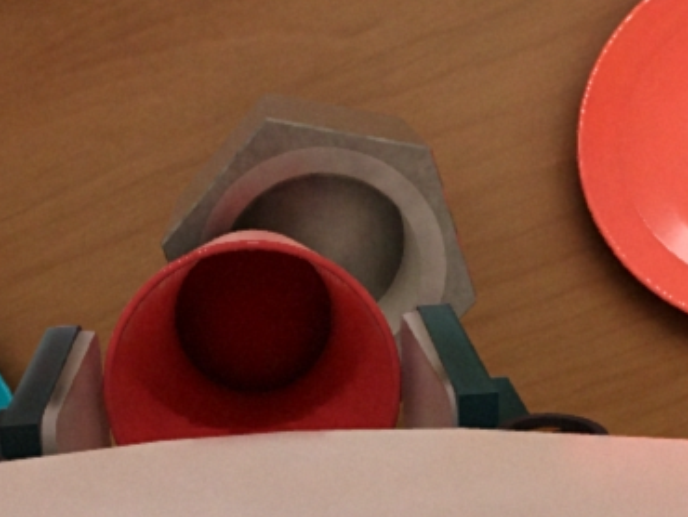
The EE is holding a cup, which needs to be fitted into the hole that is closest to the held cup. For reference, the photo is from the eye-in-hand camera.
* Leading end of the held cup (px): x=253, y=313
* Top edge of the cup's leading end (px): x=253, y=229
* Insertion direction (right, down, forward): [0.02, -0.32, 0.95]
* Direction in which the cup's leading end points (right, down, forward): [0.02, -0.24, 0.97]
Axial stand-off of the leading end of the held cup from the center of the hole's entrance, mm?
Can't tell exactly from nearly end-on: probably 0 to 17 mm. A look from the side would settle it.
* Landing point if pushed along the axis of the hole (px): x=253, y=303
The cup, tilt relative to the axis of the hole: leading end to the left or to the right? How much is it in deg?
0 deg
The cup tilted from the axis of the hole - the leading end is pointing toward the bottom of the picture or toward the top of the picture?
Down
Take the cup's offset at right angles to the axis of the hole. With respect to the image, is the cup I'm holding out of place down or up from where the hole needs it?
down
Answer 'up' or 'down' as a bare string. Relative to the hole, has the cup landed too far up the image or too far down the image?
down
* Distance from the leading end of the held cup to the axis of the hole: 14.0 mm
